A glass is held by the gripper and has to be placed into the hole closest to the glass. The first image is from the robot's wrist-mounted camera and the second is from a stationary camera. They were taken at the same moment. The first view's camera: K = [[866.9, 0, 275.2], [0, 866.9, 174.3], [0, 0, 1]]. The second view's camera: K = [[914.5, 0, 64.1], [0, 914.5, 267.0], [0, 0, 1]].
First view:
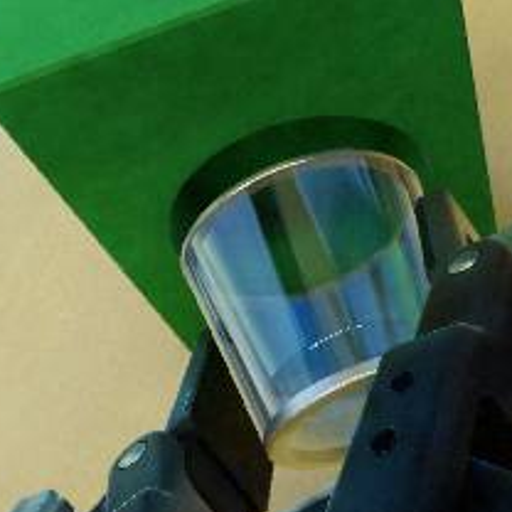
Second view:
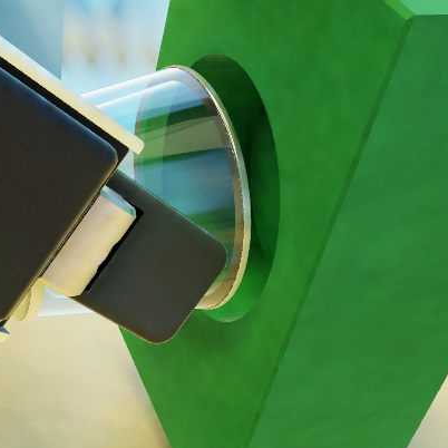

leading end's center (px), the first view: (303, 232)
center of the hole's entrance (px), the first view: (302, 211)
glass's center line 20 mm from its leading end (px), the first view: (336, 319)
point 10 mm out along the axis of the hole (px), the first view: (314, 251)
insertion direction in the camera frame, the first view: [-0.20, -0.75, 0.64]
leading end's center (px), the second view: (189, 188)
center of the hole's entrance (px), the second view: (212, 189)
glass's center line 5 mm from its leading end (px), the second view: (167, 192)
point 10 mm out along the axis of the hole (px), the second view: (167, 192)
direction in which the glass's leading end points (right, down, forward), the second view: [0.94, -0.18, 0.29]
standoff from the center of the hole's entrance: 5 mm
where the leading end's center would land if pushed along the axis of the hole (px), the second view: (210, 187)
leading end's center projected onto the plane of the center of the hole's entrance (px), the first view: (298, 214)
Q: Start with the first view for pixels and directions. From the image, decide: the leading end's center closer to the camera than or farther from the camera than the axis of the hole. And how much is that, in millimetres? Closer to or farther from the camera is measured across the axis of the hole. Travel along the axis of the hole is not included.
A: 0 mm
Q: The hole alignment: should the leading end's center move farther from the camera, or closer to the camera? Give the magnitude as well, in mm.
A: 0 mm
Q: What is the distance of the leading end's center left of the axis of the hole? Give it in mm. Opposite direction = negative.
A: 1
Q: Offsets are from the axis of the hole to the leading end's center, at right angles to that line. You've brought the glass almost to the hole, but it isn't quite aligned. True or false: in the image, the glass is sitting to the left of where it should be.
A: True
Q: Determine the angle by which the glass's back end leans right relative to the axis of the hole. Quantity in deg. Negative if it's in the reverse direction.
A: 5
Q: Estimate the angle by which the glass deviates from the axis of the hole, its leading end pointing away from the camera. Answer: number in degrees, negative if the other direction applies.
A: -3
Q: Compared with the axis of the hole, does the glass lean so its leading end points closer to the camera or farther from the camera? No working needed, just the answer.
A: closer
